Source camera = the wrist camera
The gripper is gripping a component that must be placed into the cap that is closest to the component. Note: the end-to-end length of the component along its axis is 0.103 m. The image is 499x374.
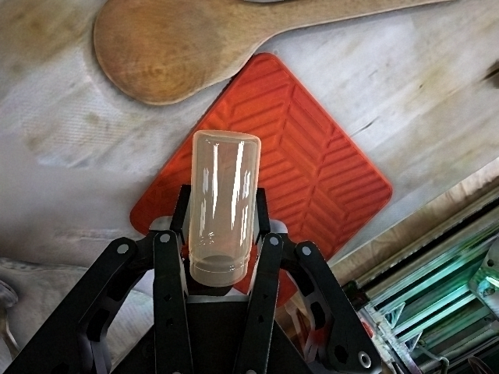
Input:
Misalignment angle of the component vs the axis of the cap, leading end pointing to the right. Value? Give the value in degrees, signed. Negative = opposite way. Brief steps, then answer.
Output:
Leading end at [219, 267]
50 mm back along its center line: [223, 206]
If it were straight, that would be at [215, 209]
The difference has a component of 8.7 px to the right
At about 1.38 px/mm, that's 8.7 / 1.38 = 6.3 mm
Its rear end leans asin(6.3 / 50) = 7° that way, so its leading end points to the left
Final answer: -7

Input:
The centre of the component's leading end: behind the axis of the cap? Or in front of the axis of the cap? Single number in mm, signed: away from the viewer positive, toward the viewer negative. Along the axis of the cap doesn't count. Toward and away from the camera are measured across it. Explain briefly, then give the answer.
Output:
Leading end at [219, 267], cap at [206, 267]
Gap along the axis ≈ 7.4 mm
Pushed straight in, it lands at [219, 275]
Its miss has a component of 9.9 px toward the viewer
Scale that way ≈ 0.85 px/mm
Offset = 9.9 / 0.85 = 11.6 mm
Final answer: -11.6

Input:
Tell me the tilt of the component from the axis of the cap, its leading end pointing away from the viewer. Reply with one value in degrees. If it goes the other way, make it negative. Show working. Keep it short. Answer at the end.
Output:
If it were straight, the component would be seen about 50° from end-on
It's seen about 57° from end-on
Its rear end leans 57 - 50 = 7° away from the viewer, so its leading end points toward the viewer
Final answer: -7

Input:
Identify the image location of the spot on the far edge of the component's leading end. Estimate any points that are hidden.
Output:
[216, 253]

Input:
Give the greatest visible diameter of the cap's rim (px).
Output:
58

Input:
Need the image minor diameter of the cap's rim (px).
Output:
38

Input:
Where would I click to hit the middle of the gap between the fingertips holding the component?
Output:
[224, 192]

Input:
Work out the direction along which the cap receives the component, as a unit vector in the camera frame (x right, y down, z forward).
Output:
[0.01, 0.96, 0.29]

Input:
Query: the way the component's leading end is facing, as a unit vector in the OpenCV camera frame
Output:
[-0.09, 0.98, 0.15]

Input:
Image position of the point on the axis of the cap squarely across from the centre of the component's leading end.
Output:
[205, 260]
